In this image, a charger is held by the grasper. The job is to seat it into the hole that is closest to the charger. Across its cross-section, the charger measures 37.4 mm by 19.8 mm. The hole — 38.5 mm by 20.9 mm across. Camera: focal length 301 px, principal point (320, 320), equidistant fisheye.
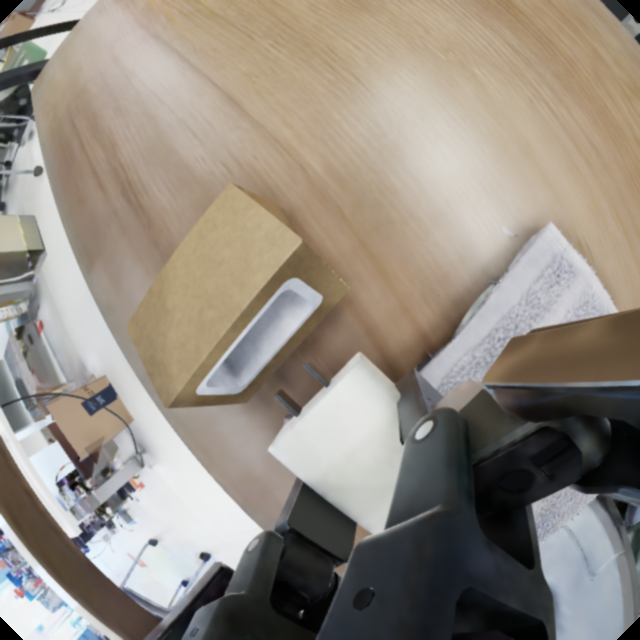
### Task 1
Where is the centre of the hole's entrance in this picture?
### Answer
(260, 344)
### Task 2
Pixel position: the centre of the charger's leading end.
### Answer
(291, 377)
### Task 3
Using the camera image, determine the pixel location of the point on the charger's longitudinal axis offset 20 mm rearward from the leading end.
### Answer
(341, 424)
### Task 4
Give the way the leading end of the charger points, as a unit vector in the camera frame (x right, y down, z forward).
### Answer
[-0.72, -0.69, 0.07]
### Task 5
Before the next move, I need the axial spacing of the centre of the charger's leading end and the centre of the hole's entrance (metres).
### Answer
0.0137
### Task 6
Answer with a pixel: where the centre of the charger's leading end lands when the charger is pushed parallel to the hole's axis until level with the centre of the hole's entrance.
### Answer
(264, 345)
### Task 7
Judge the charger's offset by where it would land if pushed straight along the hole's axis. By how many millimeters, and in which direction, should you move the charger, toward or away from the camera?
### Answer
1.7 mm toward the camera
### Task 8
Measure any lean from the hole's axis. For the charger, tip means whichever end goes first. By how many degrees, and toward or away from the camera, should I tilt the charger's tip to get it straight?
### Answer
18 degrees, away from the camera.
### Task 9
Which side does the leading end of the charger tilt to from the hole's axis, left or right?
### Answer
Left
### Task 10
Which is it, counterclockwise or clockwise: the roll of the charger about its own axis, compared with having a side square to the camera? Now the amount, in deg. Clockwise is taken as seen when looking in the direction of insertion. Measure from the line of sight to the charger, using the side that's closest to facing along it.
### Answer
17 degrees counterclockwise
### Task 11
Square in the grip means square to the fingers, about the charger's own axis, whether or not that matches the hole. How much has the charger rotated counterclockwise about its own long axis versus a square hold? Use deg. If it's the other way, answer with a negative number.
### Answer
-9
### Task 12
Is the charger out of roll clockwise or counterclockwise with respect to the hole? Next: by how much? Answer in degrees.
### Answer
2 degrees clockwise
